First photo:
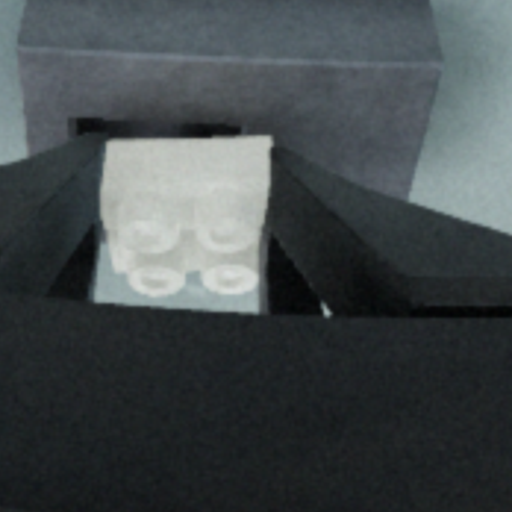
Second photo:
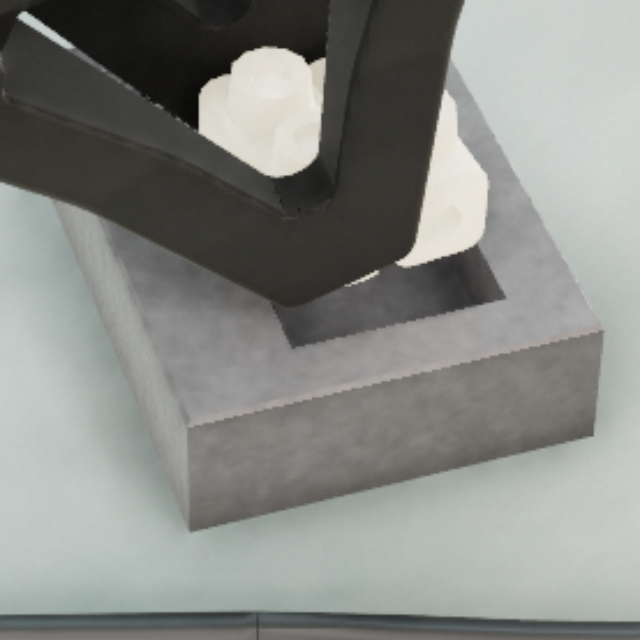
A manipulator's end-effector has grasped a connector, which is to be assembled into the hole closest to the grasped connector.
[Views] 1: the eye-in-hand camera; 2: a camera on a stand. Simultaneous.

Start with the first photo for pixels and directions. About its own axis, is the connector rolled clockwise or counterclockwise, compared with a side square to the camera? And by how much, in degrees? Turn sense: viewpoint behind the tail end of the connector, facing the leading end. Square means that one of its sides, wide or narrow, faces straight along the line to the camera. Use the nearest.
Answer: counterclockwise, 5 degrees

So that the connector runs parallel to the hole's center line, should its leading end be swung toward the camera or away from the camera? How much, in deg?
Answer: away, 1 degree

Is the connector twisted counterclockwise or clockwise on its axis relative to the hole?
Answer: counterclockwise
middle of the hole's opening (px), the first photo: (156, 172)
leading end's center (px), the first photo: (192, 178)
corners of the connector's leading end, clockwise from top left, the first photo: (102, 134), (271, 129), (274, 217), (120, 220)
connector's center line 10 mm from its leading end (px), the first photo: (190, 233)
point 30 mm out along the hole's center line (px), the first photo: (146, 347)
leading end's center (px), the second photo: (338, 198)
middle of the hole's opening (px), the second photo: (357, 239)
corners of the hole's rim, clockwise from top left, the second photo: (214, 182), (419, 137), (506, 298), (292, 348)
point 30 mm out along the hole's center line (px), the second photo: (364, 9)
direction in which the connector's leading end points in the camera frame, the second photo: [0.03, 0.70, 0.71]
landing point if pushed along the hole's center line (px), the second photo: (338, 206)
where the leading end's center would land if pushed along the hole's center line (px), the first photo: (192, 173)

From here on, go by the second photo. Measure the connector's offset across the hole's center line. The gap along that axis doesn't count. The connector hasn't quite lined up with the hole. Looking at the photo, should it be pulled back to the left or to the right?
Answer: It should be pulled back to the right.

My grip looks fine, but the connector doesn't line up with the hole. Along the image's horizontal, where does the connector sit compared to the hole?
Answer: To the left of it.
